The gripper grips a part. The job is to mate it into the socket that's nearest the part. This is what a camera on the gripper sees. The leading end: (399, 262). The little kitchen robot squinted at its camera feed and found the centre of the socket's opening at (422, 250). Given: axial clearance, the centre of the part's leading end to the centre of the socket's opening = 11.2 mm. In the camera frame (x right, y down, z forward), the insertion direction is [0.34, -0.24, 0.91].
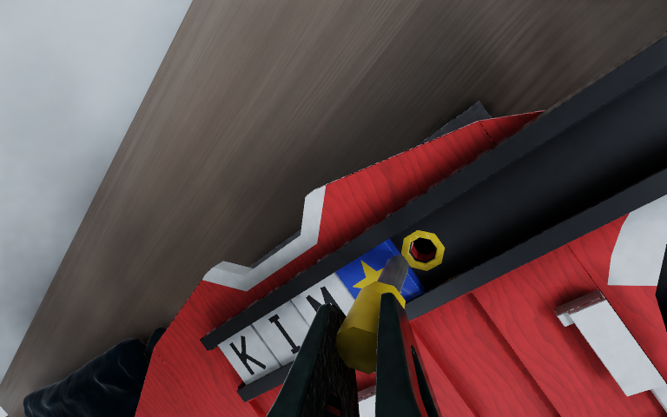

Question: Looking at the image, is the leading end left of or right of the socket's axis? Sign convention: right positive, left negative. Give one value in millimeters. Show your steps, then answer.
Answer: Leading end at (399, 262), socket at (422, 250)
Gap along the axis ≈ 11.2 mm
Pushed straight in, it lands at (403, 253)
Its miss has a component of 16.5 px left
Scale that way ≈ 2.29 px/mm
Offset = 16.5 / 2.29 = 7.2 mm
Answer: -7.2
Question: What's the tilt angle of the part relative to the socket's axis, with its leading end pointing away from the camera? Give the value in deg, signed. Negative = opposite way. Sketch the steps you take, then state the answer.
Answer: If it were straight, the part would be seen about 24° from end-on
It's seen about 31° from end-on
Its rear end leans 31 - 24 = 7° away from the camera, so its leading end points towards the camera
Answer: -7
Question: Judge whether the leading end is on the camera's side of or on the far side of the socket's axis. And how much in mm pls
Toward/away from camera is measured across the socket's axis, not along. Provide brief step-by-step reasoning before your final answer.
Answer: Leading end at (399, 262), socket at (422, 250)
Gap along the axis ≈ 11.2 mm
Pushed straight in, it lands at (403, 253)
Its miss has a component of 9.7 px away from the camera
Scale that way ≈ 2.07 px/mm
Offset = 9.7 / 2.07 = 4.7 mm
Answer: 4.7 mm to the far side
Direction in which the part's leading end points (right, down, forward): [0.36, -0.34, 0.87]
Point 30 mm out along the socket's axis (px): (412, 278)
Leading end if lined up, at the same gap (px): (419, 259)
